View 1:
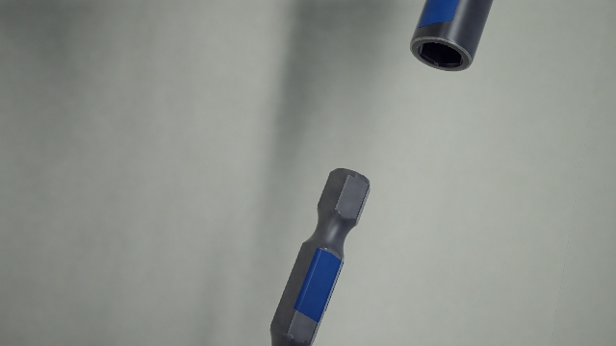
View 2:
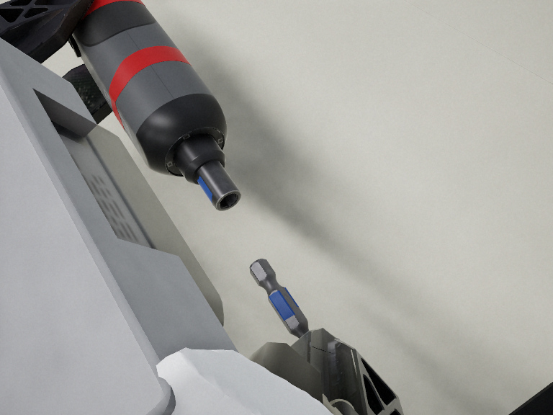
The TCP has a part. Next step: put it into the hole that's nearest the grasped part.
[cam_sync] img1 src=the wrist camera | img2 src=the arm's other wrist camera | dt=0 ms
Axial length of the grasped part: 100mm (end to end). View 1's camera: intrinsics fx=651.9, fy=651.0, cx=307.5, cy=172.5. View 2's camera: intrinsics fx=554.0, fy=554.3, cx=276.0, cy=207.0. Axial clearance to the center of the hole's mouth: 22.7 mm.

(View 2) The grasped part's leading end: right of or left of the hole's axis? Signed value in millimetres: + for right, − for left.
-4.1

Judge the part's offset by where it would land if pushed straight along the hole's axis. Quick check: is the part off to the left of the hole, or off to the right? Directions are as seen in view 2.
It's off to the left.

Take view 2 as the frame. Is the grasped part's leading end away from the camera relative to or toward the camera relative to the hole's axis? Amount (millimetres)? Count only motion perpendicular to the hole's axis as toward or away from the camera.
away, 5.1 mm

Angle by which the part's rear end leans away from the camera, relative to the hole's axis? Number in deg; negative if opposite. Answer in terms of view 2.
1
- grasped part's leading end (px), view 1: (352, 174)
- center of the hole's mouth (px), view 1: (440, 55)
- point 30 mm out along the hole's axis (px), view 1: (377, 231)
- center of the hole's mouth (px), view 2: (228, 201)
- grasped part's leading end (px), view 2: (256, 263)
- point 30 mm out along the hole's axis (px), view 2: (275, 268)
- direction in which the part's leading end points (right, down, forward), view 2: [-0.53, -0.73, 0.43]
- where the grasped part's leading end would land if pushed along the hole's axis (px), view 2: (223, 213)
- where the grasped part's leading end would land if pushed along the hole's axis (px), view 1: (400, 47)
